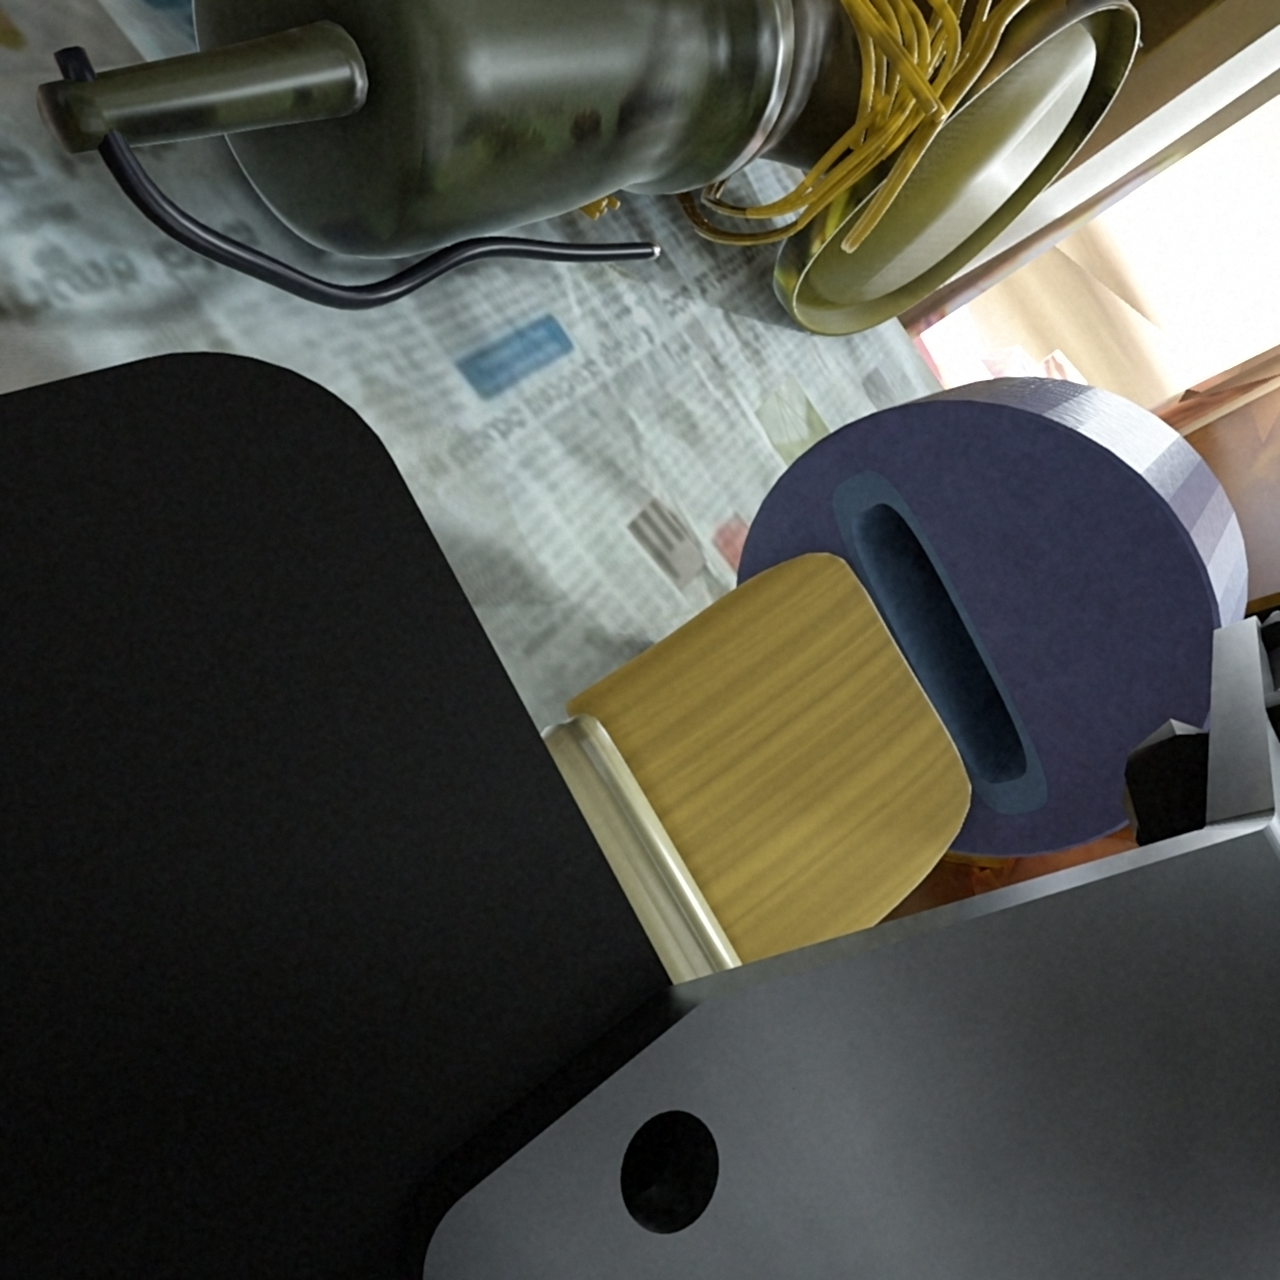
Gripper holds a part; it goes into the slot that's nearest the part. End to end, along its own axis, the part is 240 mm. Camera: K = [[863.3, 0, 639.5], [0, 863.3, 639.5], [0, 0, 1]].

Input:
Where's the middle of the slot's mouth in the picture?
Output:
[937, 645]
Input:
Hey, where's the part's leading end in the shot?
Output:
[909, 670]
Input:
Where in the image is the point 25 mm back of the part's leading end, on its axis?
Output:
[816, 739]
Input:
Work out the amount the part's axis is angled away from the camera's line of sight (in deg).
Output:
51
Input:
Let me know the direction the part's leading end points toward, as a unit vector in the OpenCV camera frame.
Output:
[0.77, -0.46, 0.43]
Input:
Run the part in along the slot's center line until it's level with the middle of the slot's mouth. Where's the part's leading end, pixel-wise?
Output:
[936, 645]
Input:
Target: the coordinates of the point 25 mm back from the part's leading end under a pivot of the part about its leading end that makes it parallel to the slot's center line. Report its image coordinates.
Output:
[851, 723]
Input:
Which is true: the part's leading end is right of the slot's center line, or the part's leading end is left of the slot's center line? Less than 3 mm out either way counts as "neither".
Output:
neither
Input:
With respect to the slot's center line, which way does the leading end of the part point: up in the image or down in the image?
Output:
up
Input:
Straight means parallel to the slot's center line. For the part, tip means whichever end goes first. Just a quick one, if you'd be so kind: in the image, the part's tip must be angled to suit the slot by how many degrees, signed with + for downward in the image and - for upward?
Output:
+14°
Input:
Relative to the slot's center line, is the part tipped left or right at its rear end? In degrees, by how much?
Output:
15 degrees left
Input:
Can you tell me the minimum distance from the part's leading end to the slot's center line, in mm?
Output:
0.2
